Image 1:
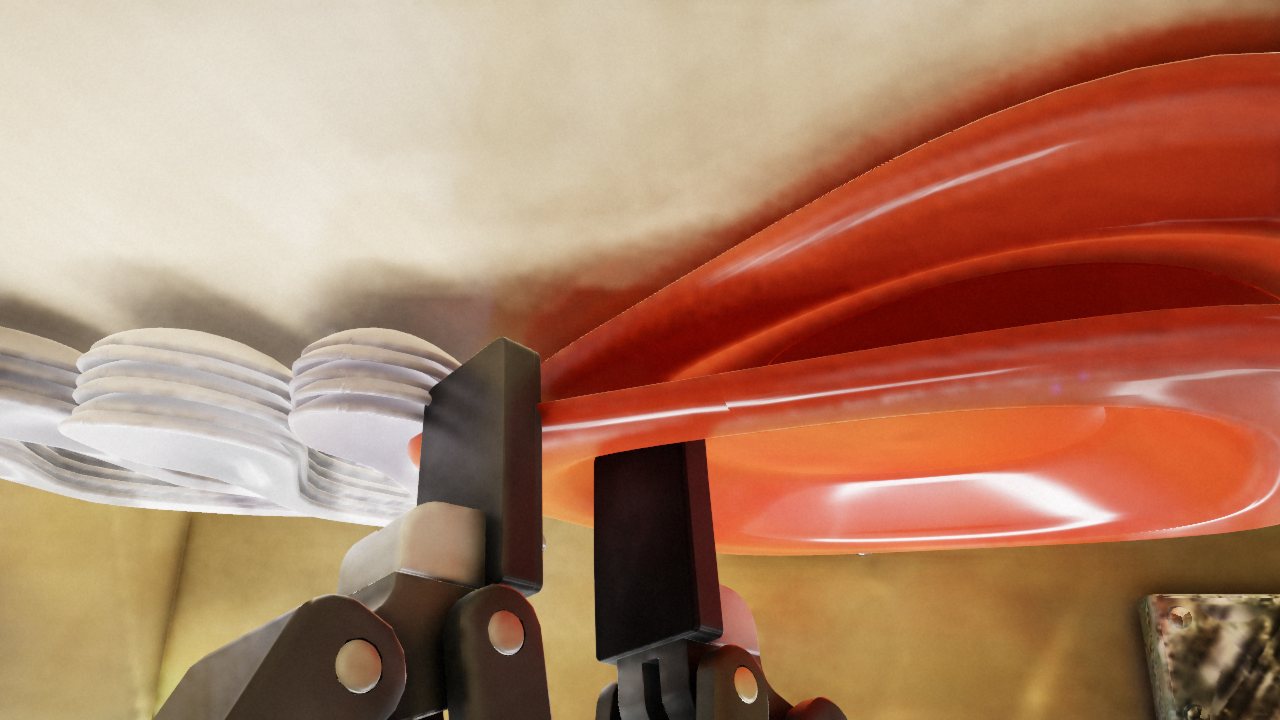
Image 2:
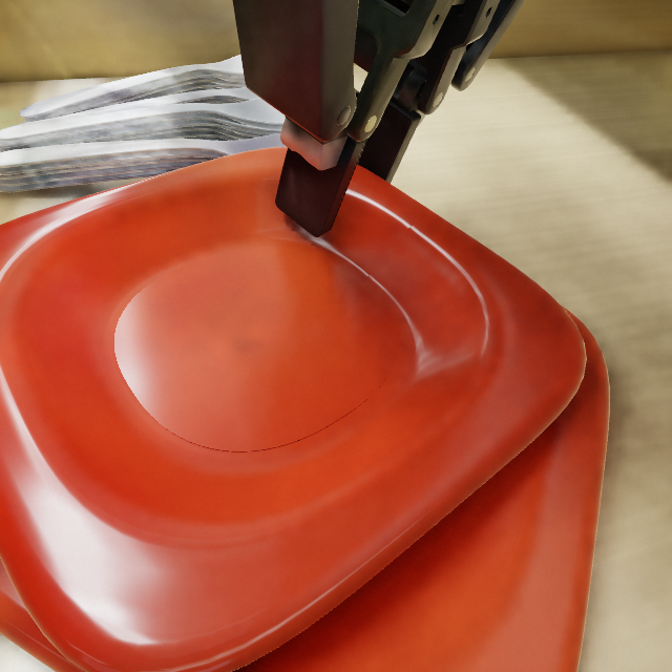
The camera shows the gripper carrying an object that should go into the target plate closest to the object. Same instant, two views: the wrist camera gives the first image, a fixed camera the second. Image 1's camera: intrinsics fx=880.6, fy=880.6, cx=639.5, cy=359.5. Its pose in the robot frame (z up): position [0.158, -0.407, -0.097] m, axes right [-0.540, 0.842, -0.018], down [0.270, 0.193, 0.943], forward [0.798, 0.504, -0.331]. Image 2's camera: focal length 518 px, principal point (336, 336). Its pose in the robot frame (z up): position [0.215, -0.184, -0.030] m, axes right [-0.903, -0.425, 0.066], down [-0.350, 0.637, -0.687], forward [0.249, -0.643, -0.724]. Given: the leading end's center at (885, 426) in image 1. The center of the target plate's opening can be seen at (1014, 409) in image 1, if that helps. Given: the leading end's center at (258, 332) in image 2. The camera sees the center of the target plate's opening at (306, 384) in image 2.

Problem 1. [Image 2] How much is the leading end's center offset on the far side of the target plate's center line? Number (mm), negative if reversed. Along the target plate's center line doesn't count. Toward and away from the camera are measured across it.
20.1
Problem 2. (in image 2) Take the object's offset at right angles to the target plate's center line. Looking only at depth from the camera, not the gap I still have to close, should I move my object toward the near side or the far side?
Toward the near side.
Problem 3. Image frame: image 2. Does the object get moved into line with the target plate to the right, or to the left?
right
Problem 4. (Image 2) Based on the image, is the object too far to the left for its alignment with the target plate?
Yes
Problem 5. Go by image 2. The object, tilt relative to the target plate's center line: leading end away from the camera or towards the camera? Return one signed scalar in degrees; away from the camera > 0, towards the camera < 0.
0
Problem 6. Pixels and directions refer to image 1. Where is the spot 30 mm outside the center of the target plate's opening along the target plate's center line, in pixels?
(1035, 574)
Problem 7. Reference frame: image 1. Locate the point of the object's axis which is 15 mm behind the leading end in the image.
(891, 501)
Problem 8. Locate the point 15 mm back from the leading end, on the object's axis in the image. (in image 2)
(256, 294)
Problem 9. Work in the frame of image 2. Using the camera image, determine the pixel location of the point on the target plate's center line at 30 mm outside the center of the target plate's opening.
(310, 305)
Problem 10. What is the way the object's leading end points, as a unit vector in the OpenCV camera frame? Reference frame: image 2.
[-0.06, 0.69, 0.72]
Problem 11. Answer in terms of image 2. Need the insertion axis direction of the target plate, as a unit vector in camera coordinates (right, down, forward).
[-0.07, 0.69, 0.72]
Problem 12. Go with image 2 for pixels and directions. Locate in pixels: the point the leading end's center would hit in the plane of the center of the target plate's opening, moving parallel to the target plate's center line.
(258, 332)
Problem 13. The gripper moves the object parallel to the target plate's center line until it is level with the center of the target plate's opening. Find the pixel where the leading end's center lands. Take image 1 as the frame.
(885, 425)
